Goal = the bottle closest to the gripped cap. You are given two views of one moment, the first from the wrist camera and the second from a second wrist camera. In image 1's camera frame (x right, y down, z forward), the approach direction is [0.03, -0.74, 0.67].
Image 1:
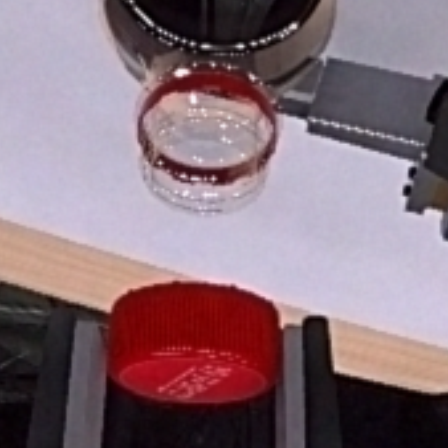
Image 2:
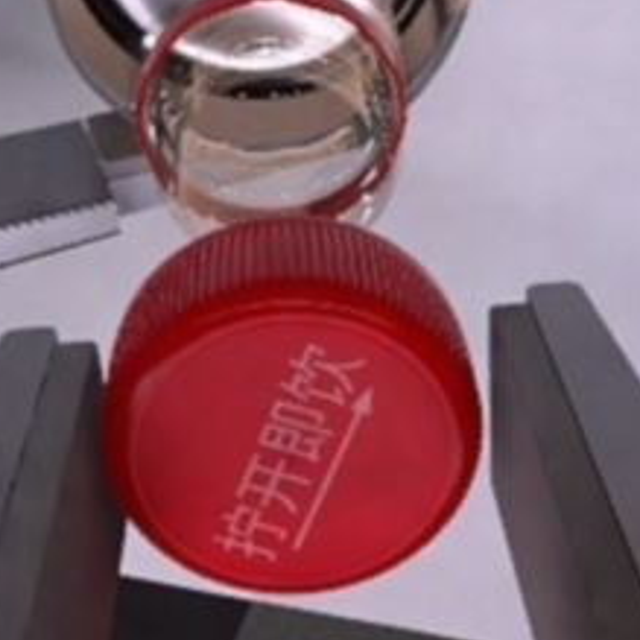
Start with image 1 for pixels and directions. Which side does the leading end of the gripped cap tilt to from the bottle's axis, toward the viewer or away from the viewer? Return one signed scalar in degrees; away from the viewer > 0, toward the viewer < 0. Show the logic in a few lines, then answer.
If it were straight, the gripped cap would be seen about 59° from end-on
It's seen about 67° from end-on
Its rear end leans 67 - 59 = 8° away from the viewer, so its leading end points toward the viewer
So: -8
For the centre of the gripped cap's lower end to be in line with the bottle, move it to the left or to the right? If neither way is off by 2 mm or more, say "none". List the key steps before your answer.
Leading end at (195, 314), bottle at (204, 178)
Gap along the axis ≈ 32.3 mm
Pushed straight on, it lands at (205, 177)
Its miss has a component of 1.1 px to the right
Scale that way ≈ 4.93 px/mm
Offset = 1.1 / 4.93 = 0.2 mm
So: none
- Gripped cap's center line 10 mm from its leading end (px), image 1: (193, 368)
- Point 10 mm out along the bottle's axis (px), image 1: (201, 217)
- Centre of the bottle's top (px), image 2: (276, 174)
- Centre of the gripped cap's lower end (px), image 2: (290, 373)
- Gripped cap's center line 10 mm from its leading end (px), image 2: (293, 439)
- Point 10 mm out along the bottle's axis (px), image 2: (280, 225)
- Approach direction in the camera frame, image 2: [-0.07, -0.60, 0.79]
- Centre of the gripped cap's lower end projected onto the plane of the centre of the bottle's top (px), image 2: (274, 178)
